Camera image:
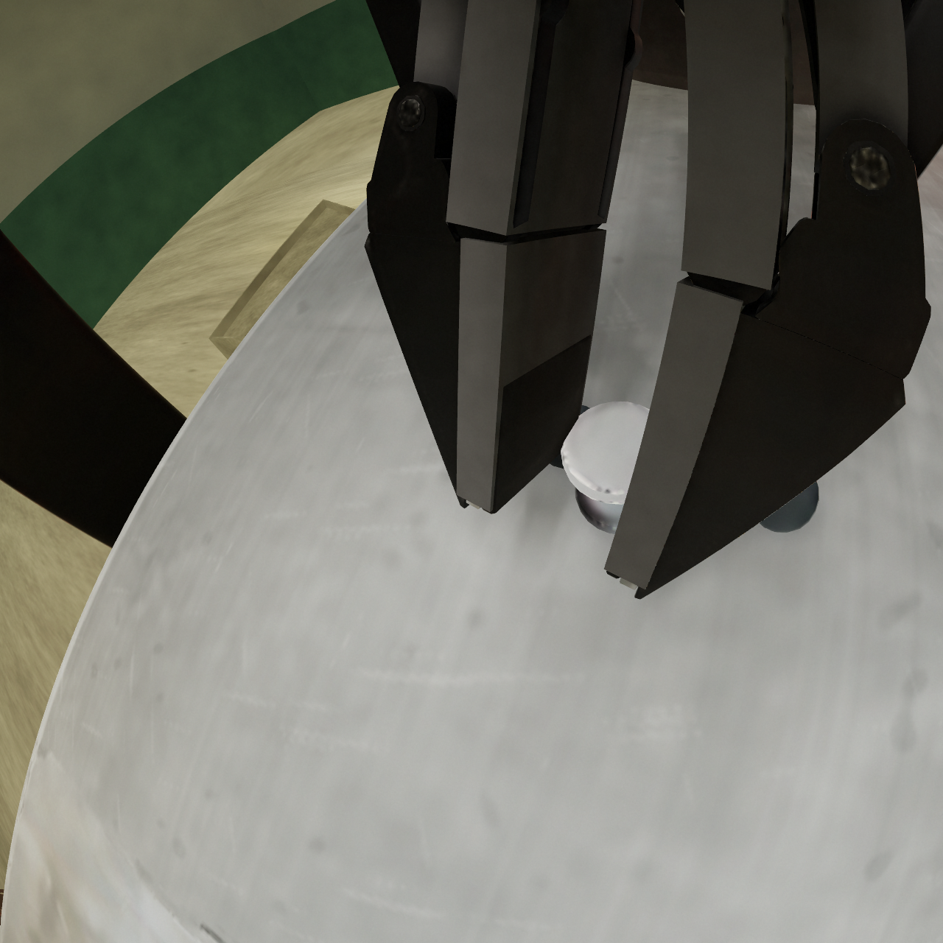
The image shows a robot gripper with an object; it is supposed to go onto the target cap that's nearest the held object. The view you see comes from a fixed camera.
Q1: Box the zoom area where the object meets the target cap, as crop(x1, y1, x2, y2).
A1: crop(500, 380, 740, 620)
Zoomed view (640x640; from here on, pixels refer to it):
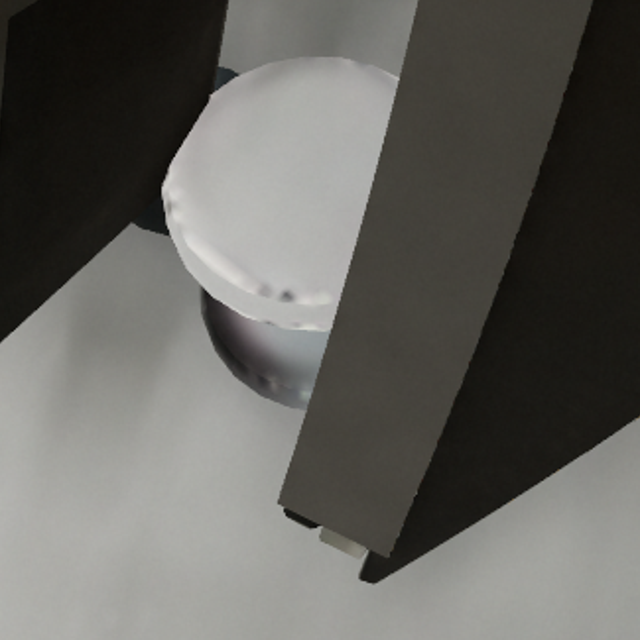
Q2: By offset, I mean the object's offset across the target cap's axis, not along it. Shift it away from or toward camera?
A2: Away
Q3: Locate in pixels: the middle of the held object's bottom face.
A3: (315, 195)
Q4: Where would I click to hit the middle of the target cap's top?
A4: (326, 277)
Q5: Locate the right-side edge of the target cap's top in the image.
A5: (455, 272)
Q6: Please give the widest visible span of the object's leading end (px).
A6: 299 px
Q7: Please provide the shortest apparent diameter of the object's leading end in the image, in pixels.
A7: 256 px
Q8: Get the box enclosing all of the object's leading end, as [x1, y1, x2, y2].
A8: [166, 75, 464, 331]
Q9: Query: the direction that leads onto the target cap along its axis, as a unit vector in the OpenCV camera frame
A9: [0.29, 0.50, 0.82]
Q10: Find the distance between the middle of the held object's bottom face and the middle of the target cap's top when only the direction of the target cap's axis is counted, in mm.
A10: 14.6 mm
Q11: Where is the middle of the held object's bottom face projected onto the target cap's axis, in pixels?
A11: (322, 168)
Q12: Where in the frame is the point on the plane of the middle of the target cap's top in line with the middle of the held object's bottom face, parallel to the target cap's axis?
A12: (320, 301)
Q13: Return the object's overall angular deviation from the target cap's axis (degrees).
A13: 1 degree
